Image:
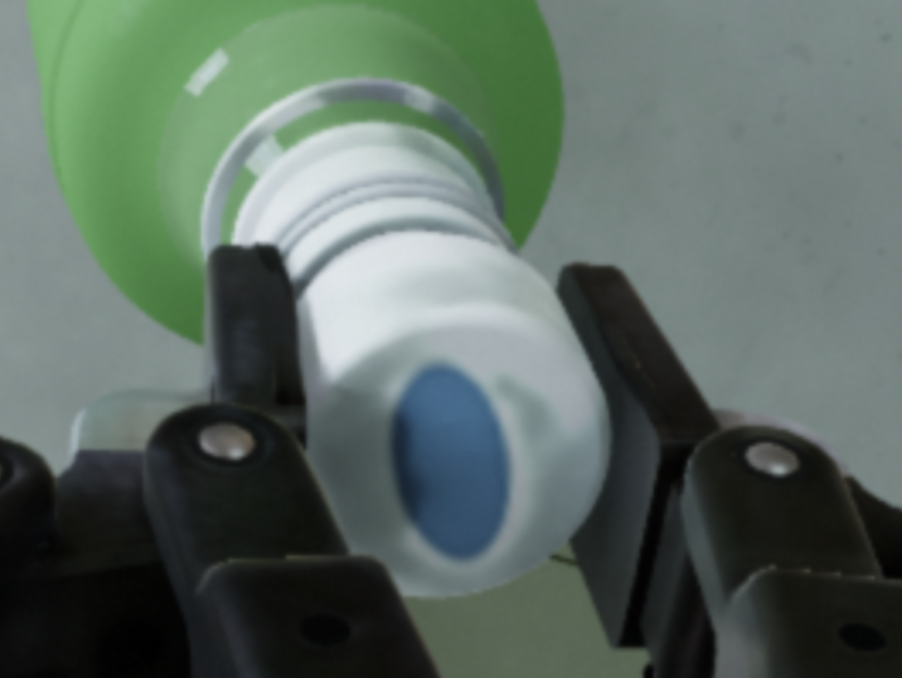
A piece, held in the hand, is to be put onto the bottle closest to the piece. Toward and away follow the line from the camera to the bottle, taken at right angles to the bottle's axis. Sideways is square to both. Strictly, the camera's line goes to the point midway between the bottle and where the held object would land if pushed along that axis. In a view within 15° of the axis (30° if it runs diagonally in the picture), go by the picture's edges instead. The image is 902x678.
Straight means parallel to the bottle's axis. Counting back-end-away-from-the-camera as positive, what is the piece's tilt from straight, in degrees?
-5 degrees

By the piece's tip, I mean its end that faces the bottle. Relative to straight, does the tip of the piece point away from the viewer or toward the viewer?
away

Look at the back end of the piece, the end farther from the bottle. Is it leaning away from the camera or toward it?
Toward it

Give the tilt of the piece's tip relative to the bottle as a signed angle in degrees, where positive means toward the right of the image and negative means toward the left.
+3°

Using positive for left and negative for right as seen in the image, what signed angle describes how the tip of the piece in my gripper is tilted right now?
-3°

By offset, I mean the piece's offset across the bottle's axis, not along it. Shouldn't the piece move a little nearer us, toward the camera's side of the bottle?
Yes

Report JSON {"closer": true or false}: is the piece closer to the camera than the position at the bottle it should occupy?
{"closer": false}

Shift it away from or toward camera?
Toward
